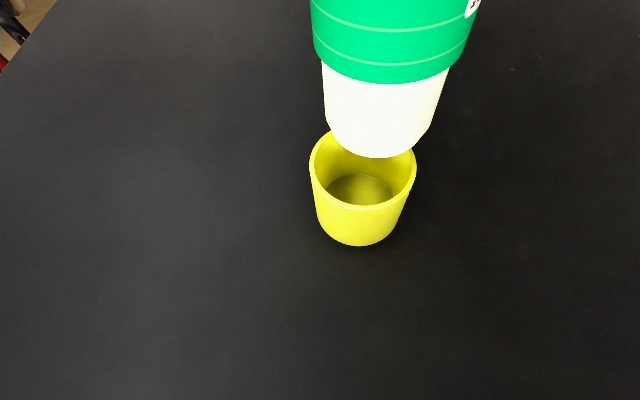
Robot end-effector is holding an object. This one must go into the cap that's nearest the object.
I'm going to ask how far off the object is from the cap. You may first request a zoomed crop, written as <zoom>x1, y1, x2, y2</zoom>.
<zoom>160, 0, 490, 330</zoom>
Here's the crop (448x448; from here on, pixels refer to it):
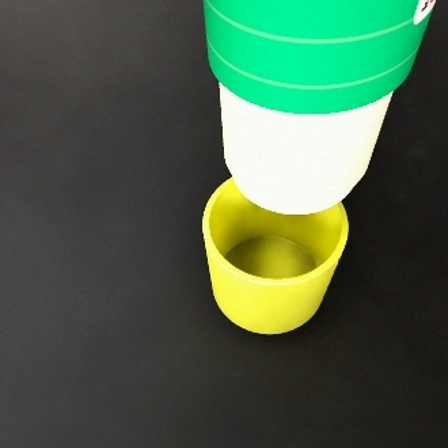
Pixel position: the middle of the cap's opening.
(274, 220)
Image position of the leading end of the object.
(293, 167)
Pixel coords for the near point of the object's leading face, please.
(287, 216)
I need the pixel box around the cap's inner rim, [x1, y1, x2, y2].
[209, 170, 340, 279]
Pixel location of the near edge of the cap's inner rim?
(266, 278)
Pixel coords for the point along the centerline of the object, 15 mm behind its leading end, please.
(301, 102)
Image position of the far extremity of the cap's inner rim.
(282, 170)
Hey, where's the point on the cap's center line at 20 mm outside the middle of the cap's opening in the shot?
(282, 152)
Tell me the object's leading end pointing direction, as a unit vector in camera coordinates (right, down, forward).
[0.07, 0.50, 0.86]
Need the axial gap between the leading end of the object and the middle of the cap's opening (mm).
8.9 mm
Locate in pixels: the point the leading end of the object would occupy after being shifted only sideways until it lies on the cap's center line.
(277, 193)
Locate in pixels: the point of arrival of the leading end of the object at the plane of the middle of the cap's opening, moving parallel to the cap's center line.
(289, 195)
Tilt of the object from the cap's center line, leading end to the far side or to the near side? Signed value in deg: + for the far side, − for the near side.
-2
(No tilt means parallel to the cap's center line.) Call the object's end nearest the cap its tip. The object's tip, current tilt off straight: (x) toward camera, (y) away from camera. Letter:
x
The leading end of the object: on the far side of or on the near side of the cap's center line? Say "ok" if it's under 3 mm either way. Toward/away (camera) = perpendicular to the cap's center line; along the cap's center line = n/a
far side
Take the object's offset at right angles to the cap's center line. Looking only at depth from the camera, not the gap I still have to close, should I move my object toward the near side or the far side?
Toward the near side.
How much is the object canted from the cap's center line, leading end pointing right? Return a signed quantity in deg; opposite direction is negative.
1
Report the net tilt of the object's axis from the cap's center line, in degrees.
2°
